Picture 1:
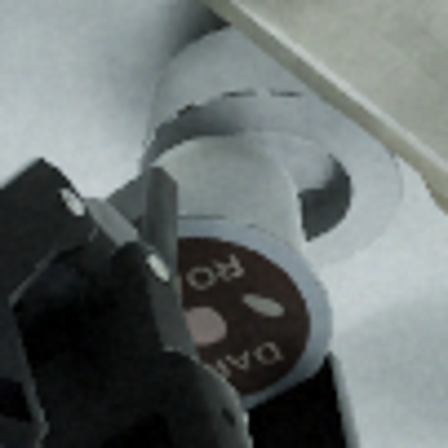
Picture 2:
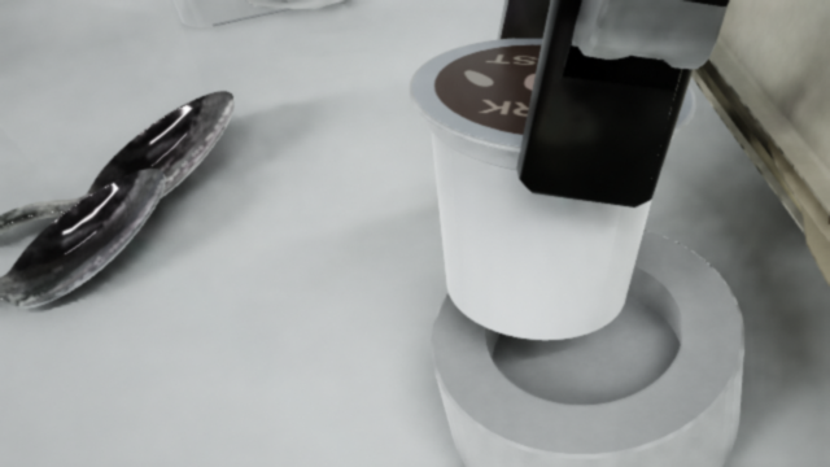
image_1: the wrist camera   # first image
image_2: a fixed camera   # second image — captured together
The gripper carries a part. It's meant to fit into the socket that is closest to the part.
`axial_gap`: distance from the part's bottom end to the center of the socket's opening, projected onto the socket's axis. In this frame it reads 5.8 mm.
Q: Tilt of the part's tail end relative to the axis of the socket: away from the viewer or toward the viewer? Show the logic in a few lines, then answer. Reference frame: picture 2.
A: Leading end at [535, 285]
20 mm back along its center line: [542, 201]
If it were straight, that would be at [524, 213]
The difference has a component of 12.4 px away from the viewer
At about 3.39 px/mm, that's 12.4 / 3.39 = 3.7 mm
Its tail end leans asin(3.7 / 20) = 11° that way, so its leading end points toward the viewer
Final answer: Away
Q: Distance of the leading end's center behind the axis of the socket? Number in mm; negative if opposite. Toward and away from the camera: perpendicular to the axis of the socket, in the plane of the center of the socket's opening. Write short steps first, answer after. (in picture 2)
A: Picture 2: leading end at [535, 285], socket at [581, 325]
Picture 1: leading end at [219, 204], socket at [268, 192]
Let g be the gap along the axis, d the offset away from picture 2's camera, and s the offset to the right in picture 2
s ≈ -8.4 mm
In picture 2 it looks 9.1 mm out along the axis: 0.66 g + 0.75 d + 0.02 s = 9.1
In picture 1 it looks 4.0 mm out along the axis: 0.73 g - 0.53 d - 0.44 s = 4.0
Solving: g = 5.7 mm, d = 7.3 mm
Final answer: +7.3
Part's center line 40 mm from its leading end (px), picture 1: [204, 310]
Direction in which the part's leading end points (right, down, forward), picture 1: [0.09, -0.58, 0.81]
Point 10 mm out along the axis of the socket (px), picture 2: [578, 292]
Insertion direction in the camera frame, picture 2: [0.19, 0.73, 0.66]
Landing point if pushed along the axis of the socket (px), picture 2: [538, 304]
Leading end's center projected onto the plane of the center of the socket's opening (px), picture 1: [221, 186]
